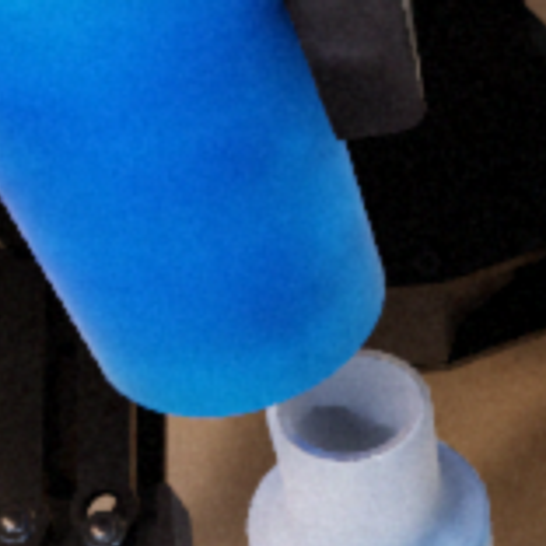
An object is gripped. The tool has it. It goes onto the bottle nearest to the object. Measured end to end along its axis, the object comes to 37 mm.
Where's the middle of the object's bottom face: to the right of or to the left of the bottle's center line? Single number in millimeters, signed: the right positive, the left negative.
-8
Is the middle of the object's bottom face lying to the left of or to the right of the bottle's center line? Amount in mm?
8 mm left
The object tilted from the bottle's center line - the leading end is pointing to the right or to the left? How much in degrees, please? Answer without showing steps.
7 degrees right
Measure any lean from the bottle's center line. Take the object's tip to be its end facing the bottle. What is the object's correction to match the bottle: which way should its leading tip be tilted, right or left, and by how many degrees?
Left, 7 degrees
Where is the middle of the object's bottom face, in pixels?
(239, 306)
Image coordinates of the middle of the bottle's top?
(349, 406)
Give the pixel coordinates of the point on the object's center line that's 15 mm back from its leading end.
(175, 159)
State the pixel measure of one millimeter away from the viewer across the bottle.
7.6
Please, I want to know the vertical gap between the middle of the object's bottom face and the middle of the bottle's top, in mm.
14
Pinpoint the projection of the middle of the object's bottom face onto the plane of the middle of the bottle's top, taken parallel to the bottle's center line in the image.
(268, 416)
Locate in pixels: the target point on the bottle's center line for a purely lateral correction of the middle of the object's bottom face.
(329, 297)
